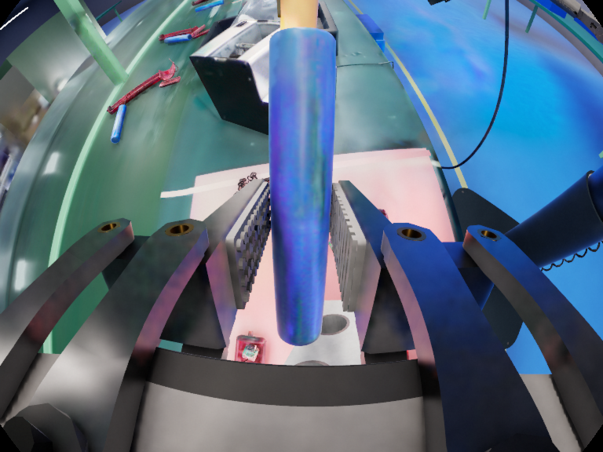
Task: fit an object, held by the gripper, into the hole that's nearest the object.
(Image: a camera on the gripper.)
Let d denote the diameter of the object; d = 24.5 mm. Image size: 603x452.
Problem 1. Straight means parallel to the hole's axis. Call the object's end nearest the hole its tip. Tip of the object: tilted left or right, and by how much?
Left by 8°
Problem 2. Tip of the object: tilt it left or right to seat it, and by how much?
Right by 8°
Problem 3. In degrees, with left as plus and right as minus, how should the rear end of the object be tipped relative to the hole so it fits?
+8°
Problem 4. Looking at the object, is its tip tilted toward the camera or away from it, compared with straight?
away
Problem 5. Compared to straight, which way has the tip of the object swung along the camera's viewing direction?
Away from the camera
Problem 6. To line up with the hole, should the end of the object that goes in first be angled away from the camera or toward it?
toward
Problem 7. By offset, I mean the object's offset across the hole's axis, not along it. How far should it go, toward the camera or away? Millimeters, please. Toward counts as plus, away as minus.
+3.4 mm
